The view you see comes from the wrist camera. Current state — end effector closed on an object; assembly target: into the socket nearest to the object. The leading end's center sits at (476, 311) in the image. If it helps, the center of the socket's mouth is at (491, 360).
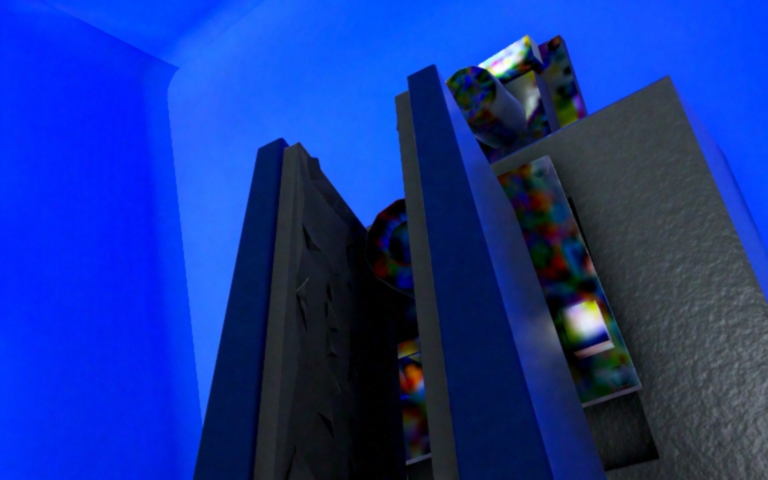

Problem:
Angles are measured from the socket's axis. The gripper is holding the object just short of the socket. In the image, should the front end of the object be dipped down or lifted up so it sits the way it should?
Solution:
up
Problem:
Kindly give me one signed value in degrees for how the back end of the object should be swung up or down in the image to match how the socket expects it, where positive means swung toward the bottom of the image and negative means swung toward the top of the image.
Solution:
+9°
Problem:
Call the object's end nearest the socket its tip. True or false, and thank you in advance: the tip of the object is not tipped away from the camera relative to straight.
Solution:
False
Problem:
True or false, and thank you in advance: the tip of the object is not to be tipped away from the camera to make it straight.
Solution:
True
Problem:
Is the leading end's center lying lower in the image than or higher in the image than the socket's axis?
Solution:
Higher
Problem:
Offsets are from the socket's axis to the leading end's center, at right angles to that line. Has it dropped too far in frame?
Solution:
No
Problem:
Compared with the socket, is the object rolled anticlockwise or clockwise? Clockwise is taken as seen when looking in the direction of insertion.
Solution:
Anticlockwise
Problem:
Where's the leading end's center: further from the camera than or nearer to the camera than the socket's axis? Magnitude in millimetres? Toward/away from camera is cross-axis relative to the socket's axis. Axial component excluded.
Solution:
1.5 mm further
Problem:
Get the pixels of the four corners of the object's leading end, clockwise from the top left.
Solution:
(347, 250), (552, 162), (642, 388), (396, 468)
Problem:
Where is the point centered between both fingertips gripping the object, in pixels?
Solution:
(392, 186)
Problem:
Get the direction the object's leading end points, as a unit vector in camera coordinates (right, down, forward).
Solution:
[0.42, 0.34, 0.84]
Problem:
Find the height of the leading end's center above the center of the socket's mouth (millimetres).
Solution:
5.4
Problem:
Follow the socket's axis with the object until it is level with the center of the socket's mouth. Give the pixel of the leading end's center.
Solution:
(492, 315)
